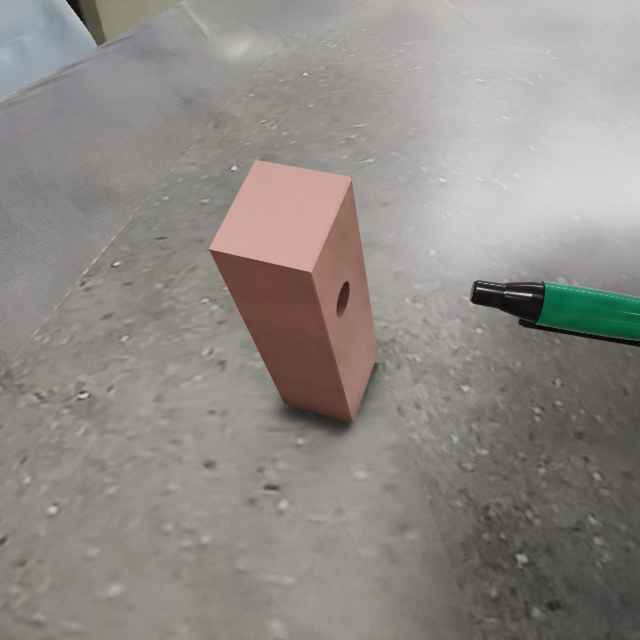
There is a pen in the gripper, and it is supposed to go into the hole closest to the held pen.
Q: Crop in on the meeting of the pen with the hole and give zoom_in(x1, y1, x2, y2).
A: zoom_in(250, 90, 600, 440)
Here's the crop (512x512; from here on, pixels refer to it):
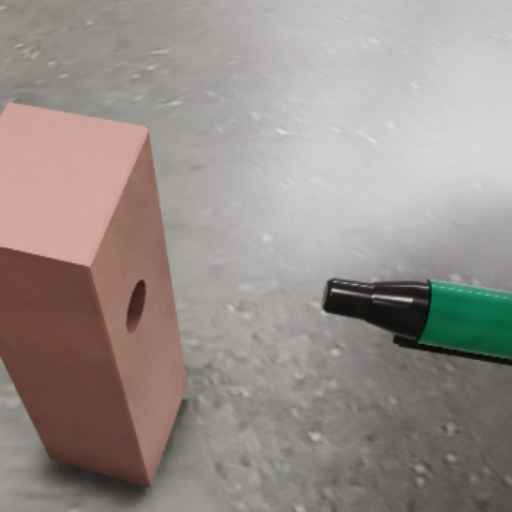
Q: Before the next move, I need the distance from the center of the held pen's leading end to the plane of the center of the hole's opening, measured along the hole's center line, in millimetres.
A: 33
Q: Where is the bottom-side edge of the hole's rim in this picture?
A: (129, 334)
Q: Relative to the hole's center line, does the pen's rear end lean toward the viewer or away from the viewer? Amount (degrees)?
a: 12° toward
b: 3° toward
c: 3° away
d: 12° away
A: d
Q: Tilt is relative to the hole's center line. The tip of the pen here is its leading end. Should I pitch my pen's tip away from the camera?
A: Yes.
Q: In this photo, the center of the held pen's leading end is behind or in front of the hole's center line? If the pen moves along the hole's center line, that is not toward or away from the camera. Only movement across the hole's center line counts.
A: Behind
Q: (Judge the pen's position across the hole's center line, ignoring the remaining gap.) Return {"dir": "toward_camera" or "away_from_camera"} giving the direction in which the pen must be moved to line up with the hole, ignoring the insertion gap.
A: {"dir": "toward_camera"}
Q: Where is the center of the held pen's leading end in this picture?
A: (324, 294)
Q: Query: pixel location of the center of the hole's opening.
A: (136, 306)
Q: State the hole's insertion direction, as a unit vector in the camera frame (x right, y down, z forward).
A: [-0.93, -0.23, 0.29]
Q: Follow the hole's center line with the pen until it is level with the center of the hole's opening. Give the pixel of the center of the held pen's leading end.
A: (152, 256)
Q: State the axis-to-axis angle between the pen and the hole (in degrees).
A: 12
